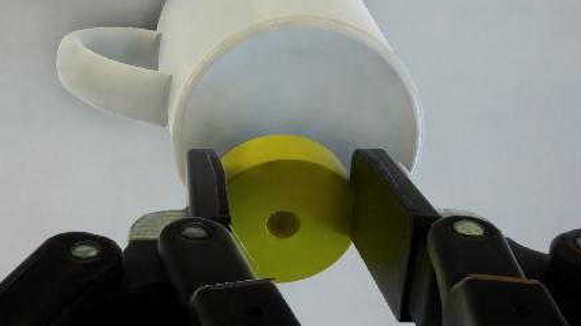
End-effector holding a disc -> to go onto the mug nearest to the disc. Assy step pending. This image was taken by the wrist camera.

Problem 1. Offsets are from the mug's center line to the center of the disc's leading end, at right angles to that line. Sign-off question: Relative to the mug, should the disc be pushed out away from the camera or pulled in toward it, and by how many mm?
In toward the camera, 8.9 mm
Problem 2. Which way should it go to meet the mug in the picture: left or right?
Right
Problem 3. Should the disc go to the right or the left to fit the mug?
It should go to the right.
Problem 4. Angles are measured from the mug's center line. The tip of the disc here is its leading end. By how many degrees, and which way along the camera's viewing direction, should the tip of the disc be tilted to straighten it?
11° away from the camera
